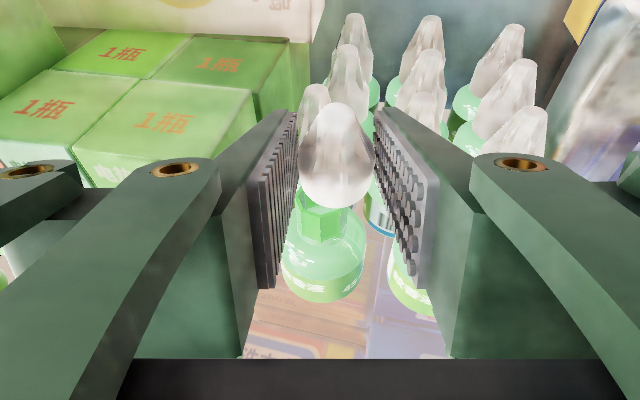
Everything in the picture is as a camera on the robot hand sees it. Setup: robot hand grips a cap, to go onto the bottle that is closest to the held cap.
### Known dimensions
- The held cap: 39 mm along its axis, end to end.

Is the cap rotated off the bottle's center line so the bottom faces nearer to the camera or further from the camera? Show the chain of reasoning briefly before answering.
If it were straight, the cap would be seen about 46° from end-on
It's seen about 23° from end-on
Its rear end leans 46 - 23 = 23° nearer to the camera, so its bottom points further from the camera
Answer: Further
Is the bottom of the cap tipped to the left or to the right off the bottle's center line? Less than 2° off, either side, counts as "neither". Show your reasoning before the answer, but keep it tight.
Bottom at (335, 174)
30 mm back along its center line: (336, 133)
If it were straight, that would be at (337, 104)
The difference has a component of 1.6 px to the left
At about 3.32 px/mm, that's 1.6 / 3.32 = 0.5 mm
Its rear end leans asin(0.5 / 30) = 1° that way, so its bottom points to the right
Answer: neither
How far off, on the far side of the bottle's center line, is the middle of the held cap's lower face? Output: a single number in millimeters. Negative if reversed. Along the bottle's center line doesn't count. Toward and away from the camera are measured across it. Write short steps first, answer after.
Bottom at (335, 174), bottle at (321, 196)
Gap along the axis ≈ 11.9 mm
Pushed straight on, it lands at (335, 195)
Its miss has a component of 1.2 px further from the camera
Scale that way ≈ 1.85 px/mm
Offset = 1.2 / 1.85 = 0.6 mm
Answer: 0.6
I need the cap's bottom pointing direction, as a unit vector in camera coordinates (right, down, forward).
[0.04, 0.33, 0.94]
